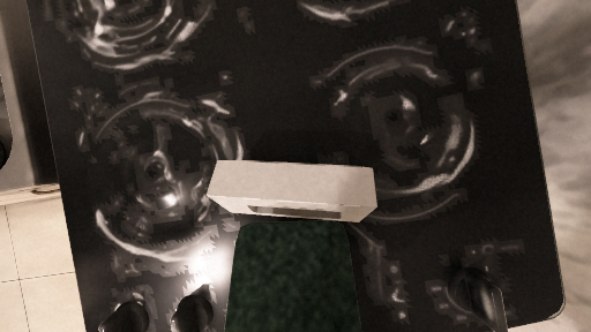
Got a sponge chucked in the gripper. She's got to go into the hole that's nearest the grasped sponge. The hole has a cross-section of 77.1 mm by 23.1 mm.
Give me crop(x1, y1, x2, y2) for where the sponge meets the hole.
crop(180, 132, 380, 332)
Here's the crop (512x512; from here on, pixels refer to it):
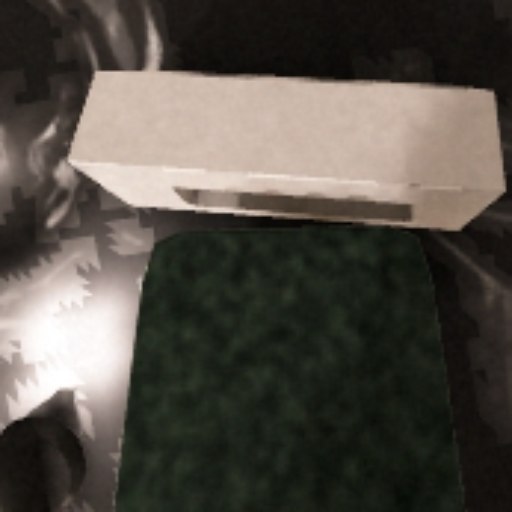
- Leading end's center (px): (286, 233)
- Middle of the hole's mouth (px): (296, 205)
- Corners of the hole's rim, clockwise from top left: (169, 186), (425, 205), (412, 222), (188, 205)
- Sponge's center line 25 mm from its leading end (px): (287, 329)
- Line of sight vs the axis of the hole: 76 degrees
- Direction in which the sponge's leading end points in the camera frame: [-0.02, -0.88, 0.48]

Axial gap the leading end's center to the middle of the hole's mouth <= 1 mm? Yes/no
No
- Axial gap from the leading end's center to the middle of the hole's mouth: 11 mm
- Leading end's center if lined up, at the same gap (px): (293, 240)
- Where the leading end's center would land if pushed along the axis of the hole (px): (290, 195)
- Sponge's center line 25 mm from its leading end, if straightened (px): (277, 329)

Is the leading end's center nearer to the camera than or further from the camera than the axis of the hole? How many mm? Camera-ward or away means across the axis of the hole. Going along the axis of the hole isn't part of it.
Hard to tell from this view: probably between 20 mm nearer and 4 mm nearer. A closer look or another angle would help.

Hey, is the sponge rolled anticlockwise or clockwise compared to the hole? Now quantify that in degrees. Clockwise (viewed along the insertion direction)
2 degrees clockwise

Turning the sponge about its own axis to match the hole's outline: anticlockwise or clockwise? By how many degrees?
2 degrees anticlockwise

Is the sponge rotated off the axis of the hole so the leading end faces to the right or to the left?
Left

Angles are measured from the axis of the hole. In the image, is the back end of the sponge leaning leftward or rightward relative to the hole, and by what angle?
Rightward, 6°

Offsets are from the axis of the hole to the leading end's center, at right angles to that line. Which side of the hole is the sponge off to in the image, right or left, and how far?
Left, 2 mm

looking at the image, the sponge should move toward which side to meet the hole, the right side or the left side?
the right side
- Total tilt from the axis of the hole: 6 degrees
